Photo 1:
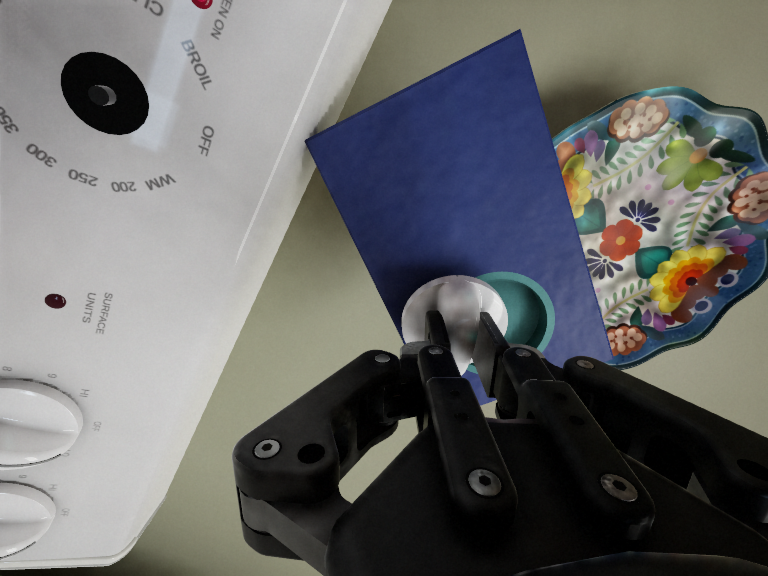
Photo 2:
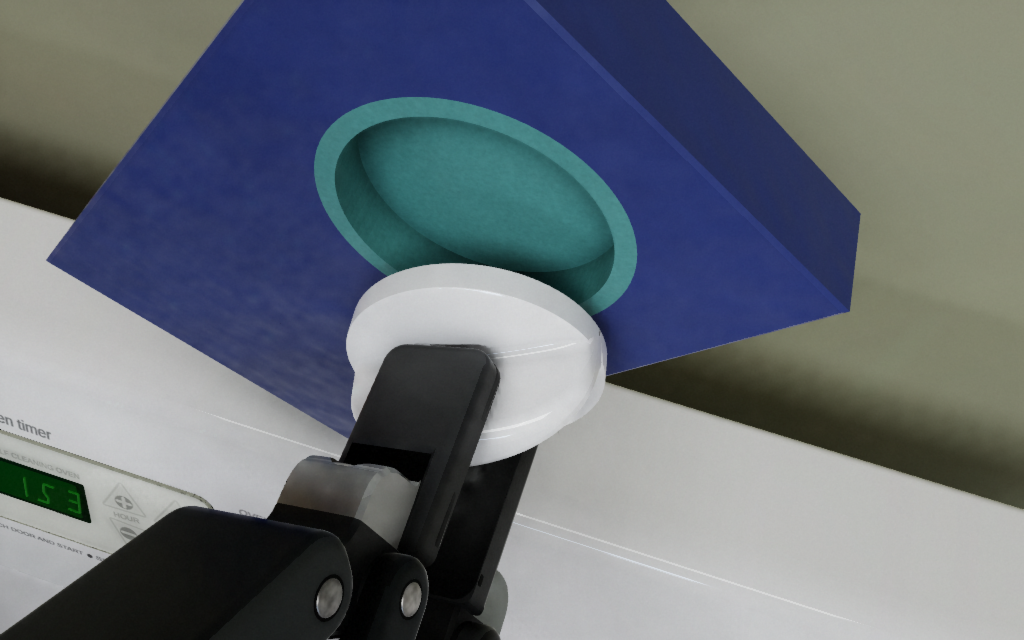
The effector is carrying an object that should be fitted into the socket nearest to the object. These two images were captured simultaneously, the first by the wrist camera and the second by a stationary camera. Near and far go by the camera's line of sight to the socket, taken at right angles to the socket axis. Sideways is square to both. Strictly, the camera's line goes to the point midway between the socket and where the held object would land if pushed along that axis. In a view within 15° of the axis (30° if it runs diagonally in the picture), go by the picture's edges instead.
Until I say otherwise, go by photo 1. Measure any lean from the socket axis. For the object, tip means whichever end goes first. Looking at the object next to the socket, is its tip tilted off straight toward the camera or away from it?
Its tip is tilted off toward the camera.
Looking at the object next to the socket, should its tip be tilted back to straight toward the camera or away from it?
Its tip should be tilted back away from the camera.
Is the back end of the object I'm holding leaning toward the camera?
No.
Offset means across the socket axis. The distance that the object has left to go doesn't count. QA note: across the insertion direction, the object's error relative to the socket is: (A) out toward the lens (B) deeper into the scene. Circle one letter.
A
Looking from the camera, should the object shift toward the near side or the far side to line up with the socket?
Far side
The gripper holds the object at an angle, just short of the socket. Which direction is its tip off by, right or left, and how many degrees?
Right, 5 degrees
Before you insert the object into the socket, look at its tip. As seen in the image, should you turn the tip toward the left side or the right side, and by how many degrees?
The left side, 5 degrees
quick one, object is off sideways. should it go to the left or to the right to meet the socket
to the right
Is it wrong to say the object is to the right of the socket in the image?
Yes
